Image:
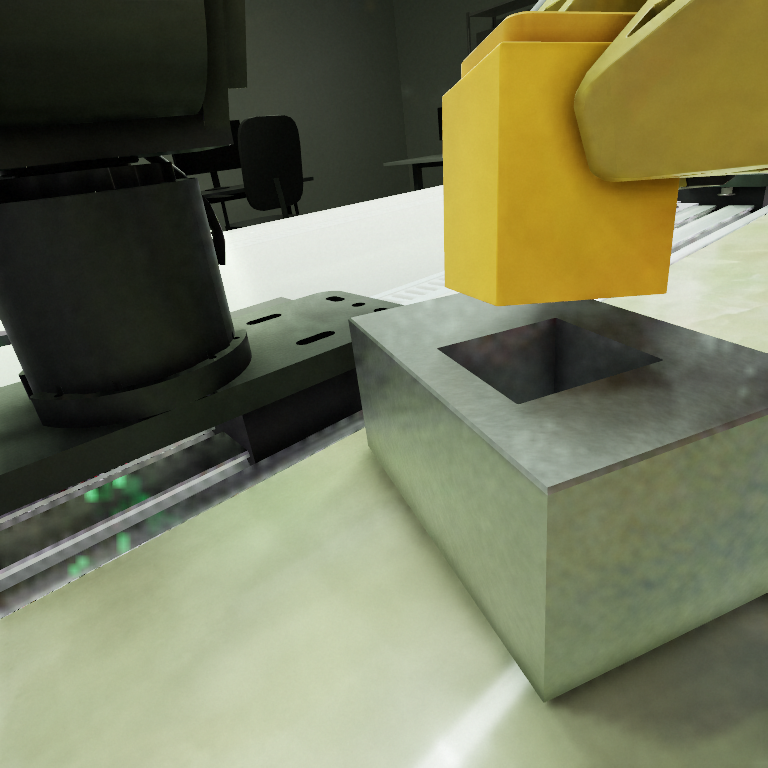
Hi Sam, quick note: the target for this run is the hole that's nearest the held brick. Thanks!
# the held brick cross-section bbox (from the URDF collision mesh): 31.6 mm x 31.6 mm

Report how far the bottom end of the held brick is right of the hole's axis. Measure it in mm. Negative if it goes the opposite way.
0
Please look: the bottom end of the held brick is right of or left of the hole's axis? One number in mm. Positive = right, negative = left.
0
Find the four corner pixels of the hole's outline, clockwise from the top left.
(436, 348), (555, 317), (664, 360), (517, 404)
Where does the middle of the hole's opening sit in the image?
(539, 353)
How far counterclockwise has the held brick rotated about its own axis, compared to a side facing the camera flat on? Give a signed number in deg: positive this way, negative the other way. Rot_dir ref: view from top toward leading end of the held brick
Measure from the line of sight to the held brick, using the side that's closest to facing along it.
26.3
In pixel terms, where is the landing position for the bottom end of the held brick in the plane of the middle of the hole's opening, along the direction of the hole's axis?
(541, 349)
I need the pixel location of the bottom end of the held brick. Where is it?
(542, 290)
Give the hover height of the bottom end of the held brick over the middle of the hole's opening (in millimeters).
13 mm
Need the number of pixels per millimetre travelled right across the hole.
5.0
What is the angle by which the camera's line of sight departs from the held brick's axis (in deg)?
82.8 degrees
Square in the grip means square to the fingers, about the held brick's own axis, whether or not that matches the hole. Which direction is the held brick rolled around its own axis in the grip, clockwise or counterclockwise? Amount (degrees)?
Clockwise, 11.3 degrees
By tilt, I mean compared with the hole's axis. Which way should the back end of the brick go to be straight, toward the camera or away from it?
Toward the camera, by 9.0°.
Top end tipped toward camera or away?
away
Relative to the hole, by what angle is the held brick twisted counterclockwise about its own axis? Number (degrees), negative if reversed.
-10.2
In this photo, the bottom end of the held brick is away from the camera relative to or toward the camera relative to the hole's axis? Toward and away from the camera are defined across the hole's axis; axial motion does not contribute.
Away
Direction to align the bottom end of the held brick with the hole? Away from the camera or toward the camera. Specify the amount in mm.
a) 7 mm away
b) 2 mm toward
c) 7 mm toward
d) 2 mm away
b
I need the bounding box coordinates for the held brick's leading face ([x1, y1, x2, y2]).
[444, 278, 667, 306]
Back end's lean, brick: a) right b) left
a
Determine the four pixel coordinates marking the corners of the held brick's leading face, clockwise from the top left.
(444, 287), (574, 278), (667, 293), (496, 306)
